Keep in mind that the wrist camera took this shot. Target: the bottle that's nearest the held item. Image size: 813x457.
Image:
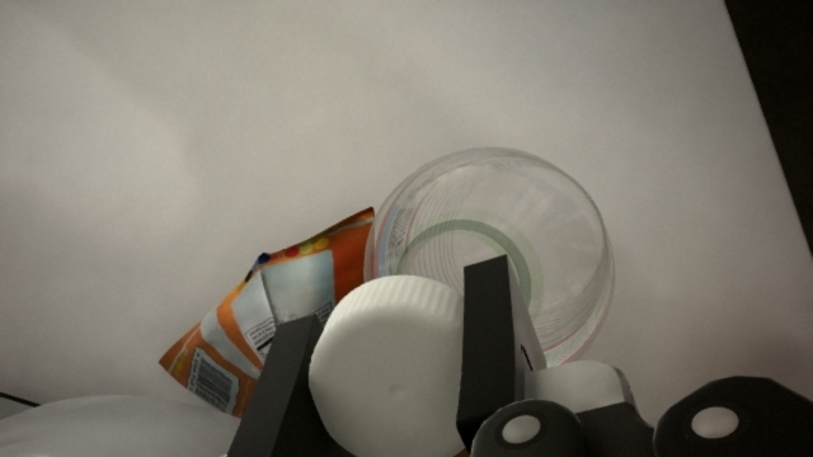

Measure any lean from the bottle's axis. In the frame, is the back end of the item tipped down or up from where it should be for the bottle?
down
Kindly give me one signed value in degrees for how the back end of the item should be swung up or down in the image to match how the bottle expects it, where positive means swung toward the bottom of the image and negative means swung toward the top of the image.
-15°
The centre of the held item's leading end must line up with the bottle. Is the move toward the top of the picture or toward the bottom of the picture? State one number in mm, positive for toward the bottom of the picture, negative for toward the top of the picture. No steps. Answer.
-6.7
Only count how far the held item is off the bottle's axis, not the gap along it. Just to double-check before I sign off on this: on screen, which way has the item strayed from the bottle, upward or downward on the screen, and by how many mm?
Downward, 6.7 mm
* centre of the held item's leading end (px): (407, 356)
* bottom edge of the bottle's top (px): (461, 357)
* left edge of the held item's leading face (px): (322, 356)
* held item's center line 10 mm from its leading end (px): (398, 387)
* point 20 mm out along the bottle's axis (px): (443, 300)
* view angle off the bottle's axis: 11°
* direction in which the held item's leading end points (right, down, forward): [0.13, -0.29, 0.95]
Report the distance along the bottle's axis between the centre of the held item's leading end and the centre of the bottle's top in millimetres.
Hard to tell from nearly end-on: about 30 to 47 mm. A side view would help.
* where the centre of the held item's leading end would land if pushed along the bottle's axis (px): (449, 320)
